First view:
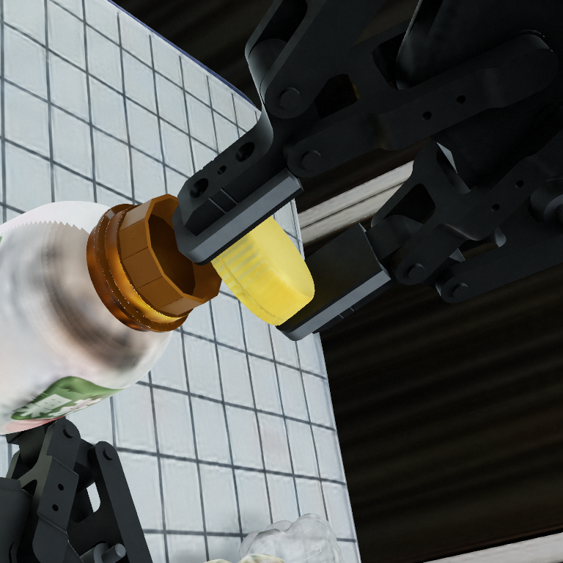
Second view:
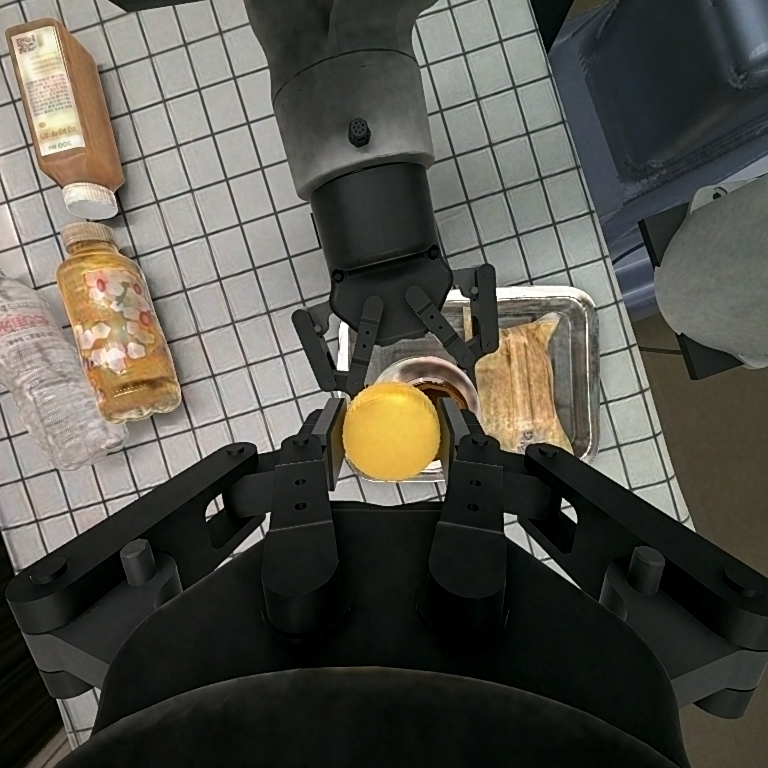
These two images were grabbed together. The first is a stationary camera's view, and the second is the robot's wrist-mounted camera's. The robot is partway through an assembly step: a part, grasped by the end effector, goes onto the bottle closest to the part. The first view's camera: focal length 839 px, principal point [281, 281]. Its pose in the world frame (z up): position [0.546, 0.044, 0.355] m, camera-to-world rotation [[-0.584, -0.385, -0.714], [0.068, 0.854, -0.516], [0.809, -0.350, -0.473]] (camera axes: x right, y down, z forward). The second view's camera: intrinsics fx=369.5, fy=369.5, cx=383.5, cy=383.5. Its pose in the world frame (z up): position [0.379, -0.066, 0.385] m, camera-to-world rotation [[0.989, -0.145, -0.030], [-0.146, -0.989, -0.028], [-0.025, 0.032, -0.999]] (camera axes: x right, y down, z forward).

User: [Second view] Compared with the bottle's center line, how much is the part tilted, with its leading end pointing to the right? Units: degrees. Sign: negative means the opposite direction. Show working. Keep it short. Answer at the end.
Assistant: Leading end at [391, 425]
10 mm back along its center line: [391, 436]
If it were straight, that would be at [391, 428]
The difference has a component of 0.0 px to the left
At about 2.51 px/mm, that's 0.0 / 2.51 = 0.0 mm
Its rear end leans asin(0.0 / 10) = 0° that way
=> 0

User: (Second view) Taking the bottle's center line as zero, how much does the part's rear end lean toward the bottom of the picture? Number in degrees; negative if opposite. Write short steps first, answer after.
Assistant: Leading end at [391, 425]
10 mm back along its center line: [391, 436]
If it were straight, that would be at [391, 428]
The difference has a component of 7.7 px toward the bottom of the picture
At about 2.5 px/mm, that's 7.7 / 2.5 = 3.1 mm
Its rear end leans asin(3.1 / 10) = 18° that way, so its leading end points toward the top of the picture
=> 18

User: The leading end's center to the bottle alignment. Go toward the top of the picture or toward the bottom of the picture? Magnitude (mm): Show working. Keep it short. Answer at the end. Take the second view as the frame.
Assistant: Leading end at [391, 425], bottle at [430, 423]
Gap along the axis ≈ 6.7 mm
Pushed straight on, it lands at [391, 422]
Its miss has a component of 0.3 px toward the top of the picture
Scale that way ≈ 2.26 px/mm
Offset = 0.3 / 2.26 = 0.1 mm
=> Down, 0.1 mm
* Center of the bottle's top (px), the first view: [185, 247]
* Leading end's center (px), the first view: [241, 270]
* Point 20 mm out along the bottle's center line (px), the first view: [240, 221]
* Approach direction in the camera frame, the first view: [-0.81, 0.35, 0.47]
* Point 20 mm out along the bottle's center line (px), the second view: [436, 430]
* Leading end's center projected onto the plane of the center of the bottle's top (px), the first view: [223, 278]

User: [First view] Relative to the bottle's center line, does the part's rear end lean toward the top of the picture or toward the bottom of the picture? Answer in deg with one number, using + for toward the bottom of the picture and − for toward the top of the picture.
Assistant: -12
